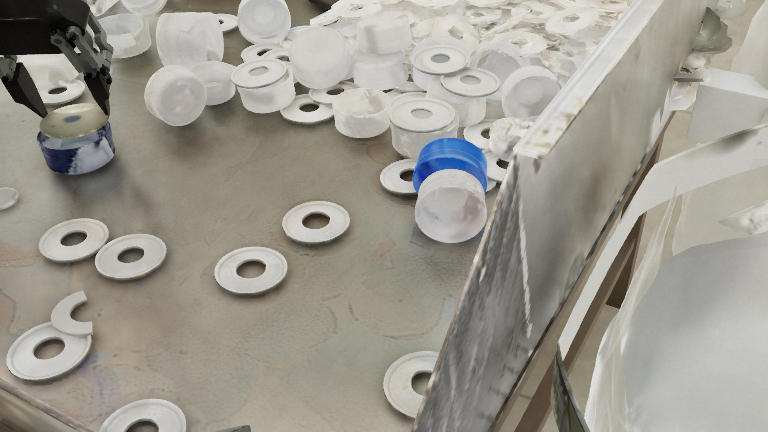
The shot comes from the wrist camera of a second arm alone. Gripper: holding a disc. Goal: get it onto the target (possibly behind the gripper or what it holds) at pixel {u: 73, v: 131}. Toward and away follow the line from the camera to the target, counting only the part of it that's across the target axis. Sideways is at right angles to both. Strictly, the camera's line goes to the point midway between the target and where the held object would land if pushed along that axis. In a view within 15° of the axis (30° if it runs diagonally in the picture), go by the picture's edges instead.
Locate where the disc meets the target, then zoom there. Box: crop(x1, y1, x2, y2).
crop(10, 40, 180, 210)
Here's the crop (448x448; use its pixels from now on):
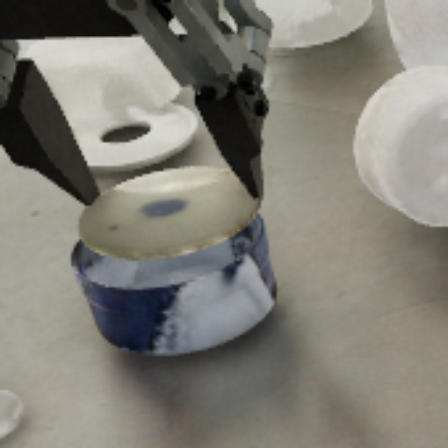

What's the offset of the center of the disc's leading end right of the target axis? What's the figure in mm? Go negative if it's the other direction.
3.2

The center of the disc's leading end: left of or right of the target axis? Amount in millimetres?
right, 3.2 mm

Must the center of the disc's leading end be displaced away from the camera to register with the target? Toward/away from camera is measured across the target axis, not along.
yes

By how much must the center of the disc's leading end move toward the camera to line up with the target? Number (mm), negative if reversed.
-7.6

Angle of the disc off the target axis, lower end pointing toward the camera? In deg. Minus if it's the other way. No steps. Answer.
0
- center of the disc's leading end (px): (171, 216)
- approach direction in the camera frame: [0.02, 0.80, 0.60]
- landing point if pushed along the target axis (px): (181, 249)
